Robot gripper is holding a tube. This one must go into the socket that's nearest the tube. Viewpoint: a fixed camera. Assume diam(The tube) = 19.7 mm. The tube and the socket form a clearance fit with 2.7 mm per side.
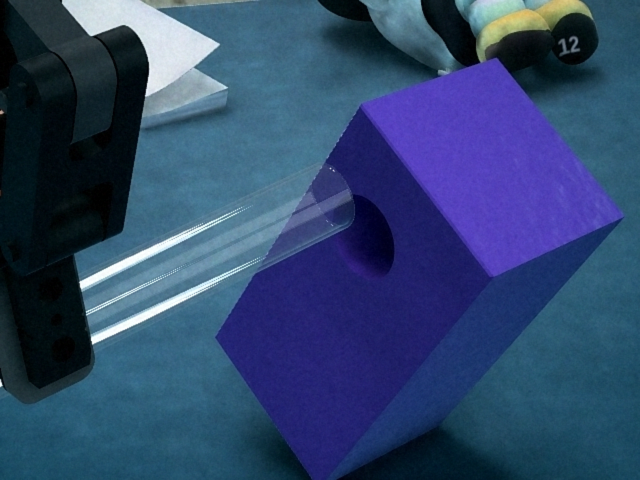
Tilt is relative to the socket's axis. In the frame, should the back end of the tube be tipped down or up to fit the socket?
up
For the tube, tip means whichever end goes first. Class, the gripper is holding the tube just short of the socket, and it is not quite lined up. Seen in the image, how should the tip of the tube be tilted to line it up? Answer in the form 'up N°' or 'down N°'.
down 4°
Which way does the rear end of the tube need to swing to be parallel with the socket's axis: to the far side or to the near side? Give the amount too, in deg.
near side, 7°
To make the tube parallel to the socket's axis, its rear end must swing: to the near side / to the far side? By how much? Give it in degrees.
near side, 7°
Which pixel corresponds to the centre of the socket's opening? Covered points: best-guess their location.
(362, 237)
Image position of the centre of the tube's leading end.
(332, 195)
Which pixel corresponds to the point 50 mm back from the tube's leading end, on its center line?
(183, 266)
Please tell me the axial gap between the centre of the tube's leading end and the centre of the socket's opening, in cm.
0.71 cm
